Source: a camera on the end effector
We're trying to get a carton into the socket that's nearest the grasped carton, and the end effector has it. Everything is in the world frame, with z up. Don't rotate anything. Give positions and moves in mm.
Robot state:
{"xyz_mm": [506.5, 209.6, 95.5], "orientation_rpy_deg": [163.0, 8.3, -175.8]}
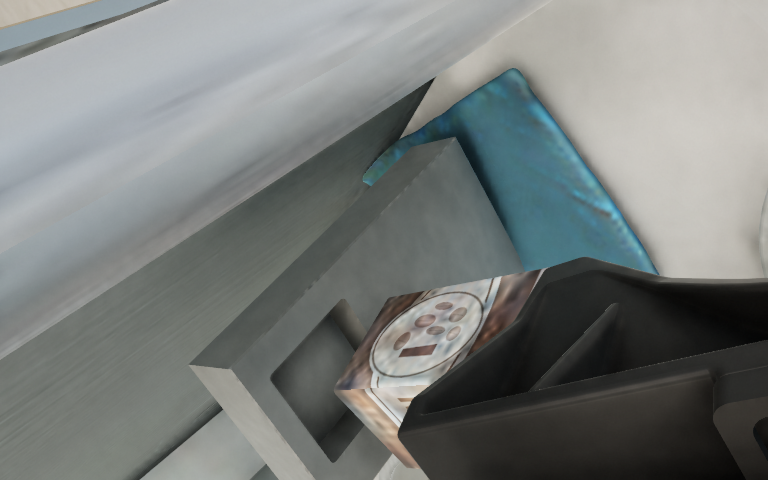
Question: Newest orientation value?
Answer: [163.0, 8.3, -175.8]
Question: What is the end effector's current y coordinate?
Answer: 209.6
